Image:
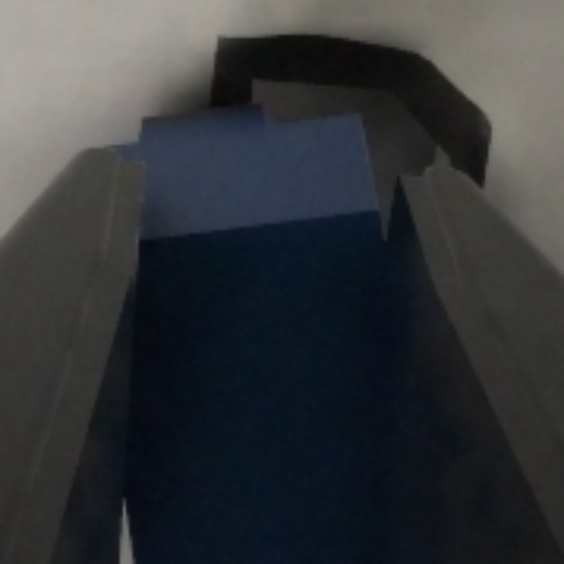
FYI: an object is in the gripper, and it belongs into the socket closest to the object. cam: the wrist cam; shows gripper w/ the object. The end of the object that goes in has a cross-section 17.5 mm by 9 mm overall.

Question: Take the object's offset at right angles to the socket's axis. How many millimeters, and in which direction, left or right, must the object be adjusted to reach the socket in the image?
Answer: 4.0 mm, right

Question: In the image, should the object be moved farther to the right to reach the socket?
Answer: Yes

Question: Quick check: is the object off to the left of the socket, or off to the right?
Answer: It's off to the left.

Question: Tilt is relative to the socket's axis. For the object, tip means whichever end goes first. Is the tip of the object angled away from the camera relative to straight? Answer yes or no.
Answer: yes

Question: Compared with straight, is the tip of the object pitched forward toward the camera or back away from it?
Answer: The tip is pitched back away from the camera.

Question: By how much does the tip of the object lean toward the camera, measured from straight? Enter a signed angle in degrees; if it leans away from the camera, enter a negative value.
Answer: -2°

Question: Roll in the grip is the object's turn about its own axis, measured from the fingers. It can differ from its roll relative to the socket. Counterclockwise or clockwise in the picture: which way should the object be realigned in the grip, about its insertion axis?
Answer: clockwise

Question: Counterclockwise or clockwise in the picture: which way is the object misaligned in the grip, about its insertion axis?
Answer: counterclockwise

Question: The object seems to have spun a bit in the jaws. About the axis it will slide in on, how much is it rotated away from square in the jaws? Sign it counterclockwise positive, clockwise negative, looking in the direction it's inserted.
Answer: 11°

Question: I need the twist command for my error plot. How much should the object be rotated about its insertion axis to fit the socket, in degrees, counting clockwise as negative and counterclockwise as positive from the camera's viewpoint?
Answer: -12°

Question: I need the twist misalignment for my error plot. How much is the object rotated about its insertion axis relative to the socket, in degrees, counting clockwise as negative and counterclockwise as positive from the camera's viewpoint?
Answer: 12°

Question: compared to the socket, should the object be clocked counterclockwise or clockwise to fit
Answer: clockwise
